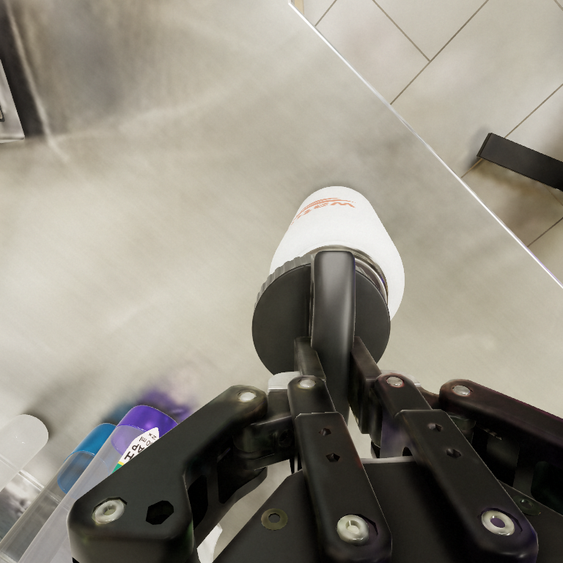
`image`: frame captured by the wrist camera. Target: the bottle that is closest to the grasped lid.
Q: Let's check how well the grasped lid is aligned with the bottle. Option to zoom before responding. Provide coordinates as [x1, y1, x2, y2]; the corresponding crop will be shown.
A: [190, 200, 400, 410]
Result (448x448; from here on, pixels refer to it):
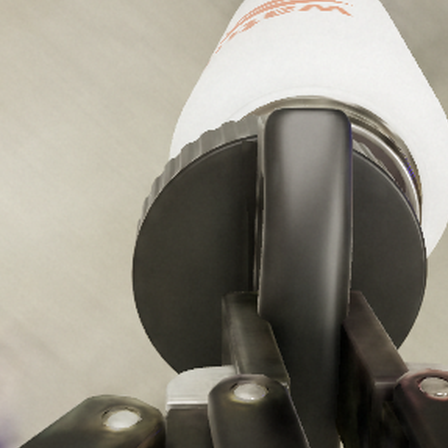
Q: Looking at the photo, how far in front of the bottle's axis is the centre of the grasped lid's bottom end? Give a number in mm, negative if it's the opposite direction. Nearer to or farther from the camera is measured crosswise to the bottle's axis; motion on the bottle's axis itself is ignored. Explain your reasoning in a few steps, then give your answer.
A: Leading end at (271, 247), bottle at (309, 221)
Gap along the axis ≈ 21.8 mm
Pushed straight on, it lands at (274, 215)
Its miss has a component of 4.0 px toward the viewer
Scale that way ≈ 3.4 px/mm
Offset = 4.0 / 3.4 = 1.2 mm
So: 1.2
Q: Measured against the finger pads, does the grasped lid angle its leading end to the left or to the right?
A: right
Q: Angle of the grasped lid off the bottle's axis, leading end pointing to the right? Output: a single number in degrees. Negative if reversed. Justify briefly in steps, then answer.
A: Leading end at (271, 247)
50 mm back along its center line: (295, 336)
If it were straight, that would be at (261, 348)
The difference has a component of 33.0 px to the right
At about 5.11 px/mm, that's 33.0 / 5.11 = 6.5 mm
Its back end leans asin(6.5 / 50) = 7° that way, so its leading end points to the left
So: -7
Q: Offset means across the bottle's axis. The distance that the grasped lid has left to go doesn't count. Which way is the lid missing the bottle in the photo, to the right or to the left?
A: It's missing it to the left.
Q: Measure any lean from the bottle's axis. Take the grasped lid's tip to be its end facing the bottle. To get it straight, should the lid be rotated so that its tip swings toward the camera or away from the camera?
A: Toward the camera
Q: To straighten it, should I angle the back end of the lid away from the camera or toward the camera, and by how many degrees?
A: Away from the camera, 3 degrees
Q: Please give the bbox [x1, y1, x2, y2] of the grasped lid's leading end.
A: [136, 113, 407, 369]
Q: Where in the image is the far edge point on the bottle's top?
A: (304, 319)
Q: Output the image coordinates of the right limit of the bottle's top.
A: (421, 227)
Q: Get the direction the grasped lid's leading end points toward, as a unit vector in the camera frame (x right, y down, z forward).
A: [-0.01, -0.27, 0.96]
